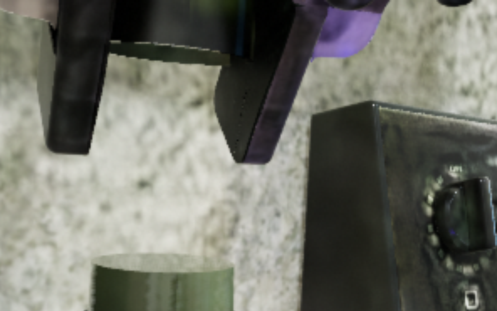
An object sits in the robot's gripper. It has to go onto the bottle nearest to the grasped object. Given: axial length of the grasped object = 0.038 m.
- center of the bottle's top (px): (164, 262)
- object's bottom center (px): (170, 54)
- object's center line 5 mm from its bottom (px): (171, 26)
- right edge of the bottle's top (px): (234, 264)
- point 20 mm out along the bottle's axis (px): (167, 159)
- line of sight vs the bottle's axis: 82.0°
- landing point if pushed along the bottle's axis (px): (164, 263)
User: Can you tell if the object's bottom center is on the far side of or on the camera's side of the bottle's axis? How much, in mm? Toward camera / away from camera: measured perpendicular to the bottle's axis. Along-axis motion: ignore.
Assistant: Can't tell exactly from this view: somewhere between 4 mm to the camera's side and 6 mm to the far side. I'd look again from closer, or from another side.
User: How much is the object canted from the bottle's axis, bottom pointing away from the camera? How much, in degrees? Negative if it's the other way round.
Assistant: 1.4
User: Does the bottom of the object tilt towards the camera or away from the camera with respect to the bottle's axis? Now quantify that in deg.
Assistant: 1.4° away
